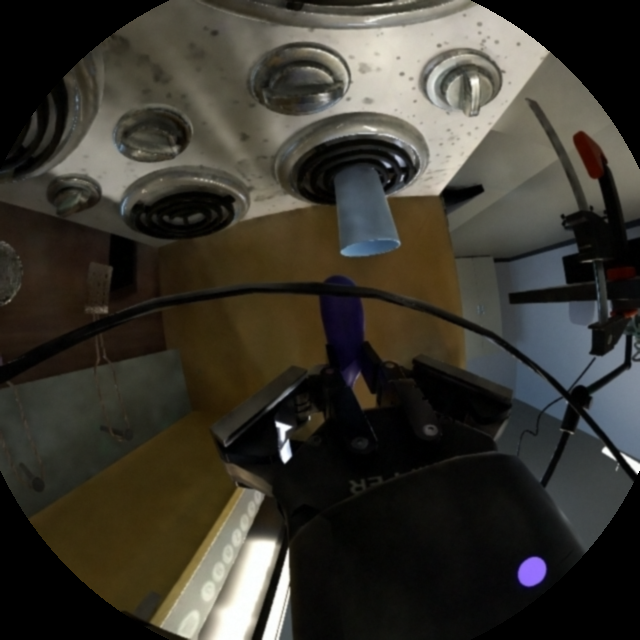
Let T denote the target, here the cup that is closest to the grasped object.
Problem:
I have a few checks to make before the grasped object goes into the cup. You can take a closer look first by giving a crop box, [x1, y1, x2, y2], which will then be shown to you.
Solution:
[170, 190, 420, 440]
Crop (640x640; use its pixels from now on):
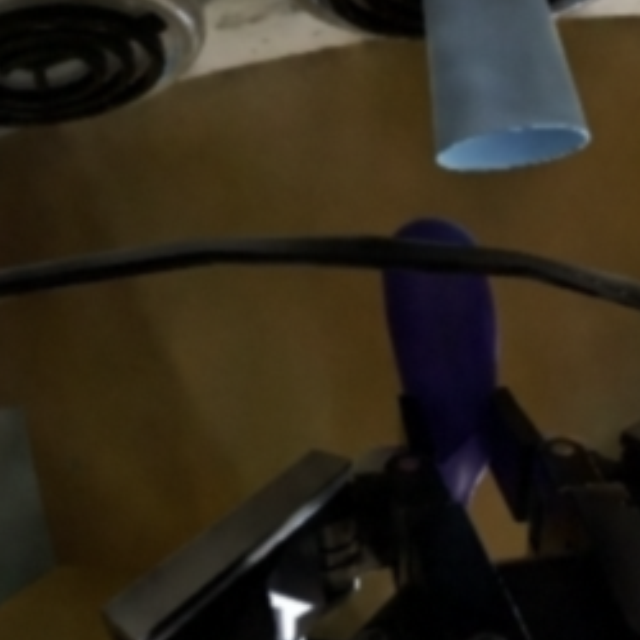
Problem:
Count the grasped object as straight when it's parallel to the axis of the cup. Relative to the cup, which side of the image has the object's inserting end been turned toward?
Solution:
Left
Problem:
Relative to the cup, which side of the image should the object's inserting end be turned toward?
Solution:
Right
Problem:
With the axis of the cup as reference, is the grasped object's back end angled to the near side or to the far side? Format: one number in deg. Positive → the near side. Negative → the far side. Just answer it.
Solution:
+14
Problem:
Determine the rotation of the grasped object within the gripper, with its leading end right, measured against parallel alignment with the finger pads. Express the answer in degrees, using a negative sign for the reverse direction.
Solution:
-4
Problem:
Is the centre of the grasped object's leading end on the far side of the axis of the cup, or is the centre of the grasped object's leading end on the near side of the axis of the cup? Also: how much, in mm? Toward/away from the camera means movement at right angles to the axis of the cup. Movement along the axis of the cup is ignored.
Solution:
Unclear from this view: somewhere between 16.0 mm to the near side and 2.0 mm to the near side. A closer look or another angle would help.
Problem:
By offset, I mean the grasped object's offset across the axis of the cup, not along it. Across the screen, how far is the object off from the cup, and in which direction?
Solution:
30.4 mm to the left
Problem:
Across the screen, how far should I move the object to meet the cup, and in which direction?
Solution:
30.4 mm to the right
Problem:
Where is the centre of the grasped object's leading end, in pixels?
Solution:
x=423, y=221
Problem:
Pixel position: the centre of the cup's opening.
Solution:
x=513, y=150
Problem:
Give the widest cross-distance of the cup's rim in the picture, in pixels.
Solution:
149
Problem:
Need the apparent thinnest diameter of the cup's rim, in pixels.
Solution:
35
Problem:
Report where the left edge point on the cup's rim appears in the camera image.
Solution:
x=439, y=160
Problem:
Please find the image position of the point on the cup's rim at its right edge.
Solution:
x=586, y=141
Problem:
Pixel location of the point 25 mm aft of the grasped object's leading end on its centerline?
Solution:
x=436, y=300
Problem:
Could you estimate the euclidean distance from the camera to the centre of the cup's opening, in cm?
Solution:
19.7 cm
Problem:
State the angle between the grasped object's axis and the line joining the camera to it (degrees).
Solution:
67
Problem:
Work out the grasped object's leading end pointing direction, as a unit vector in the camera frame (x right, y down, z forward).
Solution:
[-0.13, -0.97, 0.22]
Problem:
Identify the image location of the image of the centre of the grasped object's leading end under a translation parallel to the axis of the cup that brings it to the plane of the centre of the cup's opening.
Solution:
x=414, y=160
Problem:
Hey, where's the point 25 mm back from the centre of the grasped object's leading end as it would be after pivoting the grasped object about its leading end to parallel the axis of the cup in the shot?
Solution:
x=435, y=303
